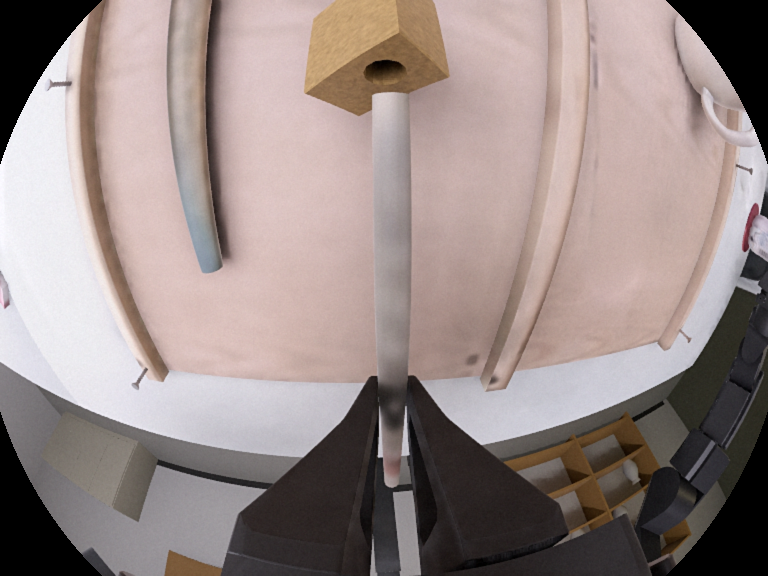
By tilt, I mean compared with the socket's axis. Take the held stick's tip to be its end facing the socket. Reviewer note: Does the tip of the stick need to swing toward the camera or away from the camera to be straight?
The tip needs to swing 27.4° away from the camera.
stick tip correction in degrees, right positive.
-1.6
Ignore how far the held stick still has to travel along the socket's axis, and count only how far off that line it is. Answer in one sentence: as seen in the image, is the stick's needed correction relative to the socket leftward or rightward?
Its needed correction is leftward.
